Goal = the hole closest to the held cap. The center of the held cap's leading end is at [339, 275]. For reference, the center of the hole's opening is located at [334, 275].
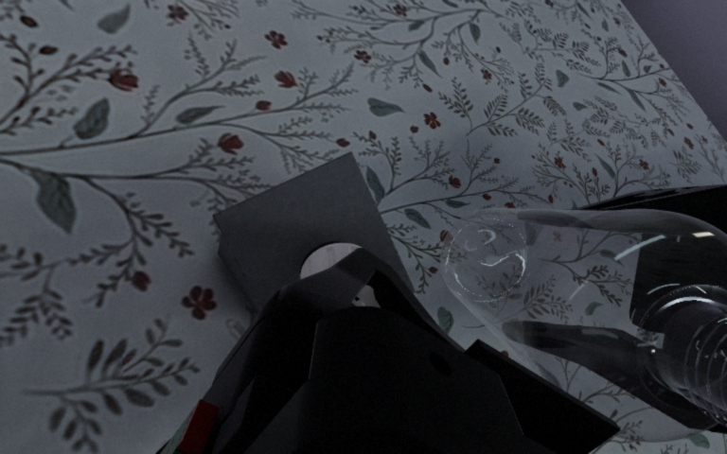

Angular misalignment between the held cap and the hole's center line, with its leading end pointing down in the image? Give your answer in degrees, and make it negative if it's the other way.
-26
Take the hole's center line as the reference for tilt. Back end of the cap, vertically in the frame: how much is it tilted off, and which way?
26°, down
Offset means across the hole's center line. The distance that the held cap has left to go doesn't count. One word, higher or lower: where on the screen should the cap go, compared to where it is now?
lower
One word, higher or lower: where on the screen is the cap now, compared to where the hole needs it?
higher
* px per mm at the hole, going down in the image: 2.4
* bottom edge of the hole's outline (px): [335, 310]
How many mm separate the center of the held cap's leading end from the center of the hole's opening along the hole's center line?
Unclear from nearly end-on: probably 10 to 28 mm. A side view would help.
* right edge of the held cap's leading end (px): [377, 273]
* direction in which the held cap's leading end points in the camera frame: [-0.15, -0.52, 0.84]
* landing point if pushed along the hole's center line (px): [335, 265]
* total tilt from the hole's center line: 26°
